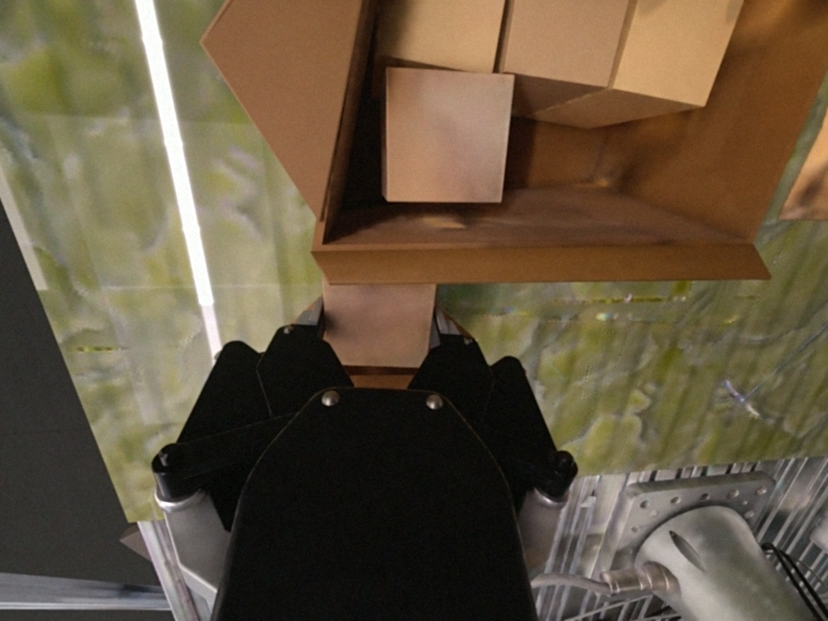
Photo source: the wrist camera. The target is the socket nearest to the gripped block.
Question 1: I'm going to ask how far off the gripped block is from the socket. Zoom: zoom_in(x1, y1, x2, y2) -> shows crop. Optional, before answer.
zoom_in(260, 260, 450, 450)
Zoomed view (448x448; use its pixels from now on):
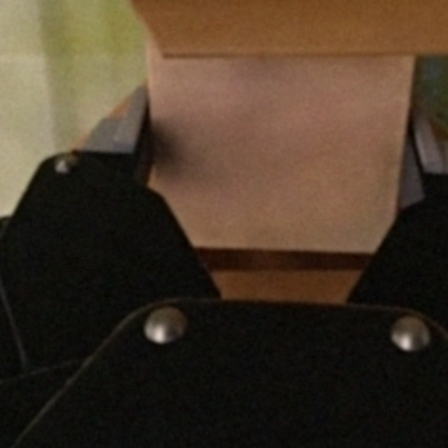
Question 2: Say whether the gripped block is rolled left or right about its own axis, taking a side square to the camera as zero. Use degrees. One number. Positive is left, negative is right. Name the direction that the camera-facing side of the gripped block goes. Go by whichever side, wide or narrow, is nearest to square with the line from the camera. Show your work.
Across its leading end, its midline runs from (171, 175) to (379, 182)
Square to the camera, that would run from (172, 174) to (379, 183)
So it's rolled about 1° right
So: -1
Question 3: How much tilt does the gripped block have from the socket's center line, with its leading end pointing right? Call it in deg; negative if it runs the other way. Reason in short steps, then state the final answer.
Leading end at (277, 179)
30 mm back along its center line: (282, 86)
If it were straight, that would be at (282, 95)
The difference has a component of 0.7 px left
At about 3.94 px/mm, that's 0.7 / 3.94 = 0.2 mm
Its tail end leans asin(0.2 / 30) = 0° that way
So: 0
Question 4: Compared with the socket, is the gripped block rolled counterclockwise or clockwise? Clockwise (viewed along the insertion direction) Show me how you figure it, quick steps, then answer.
Across its leading end, its midline runs from (171, 175) to (379, 182)
Matched to the socket, that would run from (171, 179) to (378, 178)
So it's rolled about 3° clockwise
So: Clockwise
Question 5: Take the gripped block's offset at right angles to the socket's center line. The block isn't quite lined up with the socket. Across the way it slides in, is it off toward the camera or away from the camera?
toward
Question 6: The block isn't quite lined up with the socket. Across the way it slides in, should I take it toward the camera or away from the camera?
away
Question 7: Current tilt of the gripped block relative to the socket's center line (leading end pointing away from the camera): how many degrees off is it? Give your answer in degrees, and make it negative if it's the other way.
-8
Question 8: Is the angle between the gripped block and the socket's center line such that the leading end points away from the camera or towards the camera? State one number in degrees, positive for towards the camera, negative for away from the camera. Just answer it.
8
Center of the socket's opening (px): (278, 189)
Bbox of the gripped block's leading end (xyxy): [157, 116, 390, 254]
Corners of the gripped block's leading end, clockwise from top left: (182, 116), (370, 123), (390, 254), (157, 249)
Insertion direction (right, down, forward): [-0.11, 0.76, 0.65]
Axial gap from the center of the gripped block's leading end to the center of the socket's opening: 9.1 mm
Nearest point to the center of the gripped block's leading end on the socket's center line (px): (279, 166)
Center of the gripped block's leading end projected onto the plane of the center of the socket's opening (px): (275, 201)
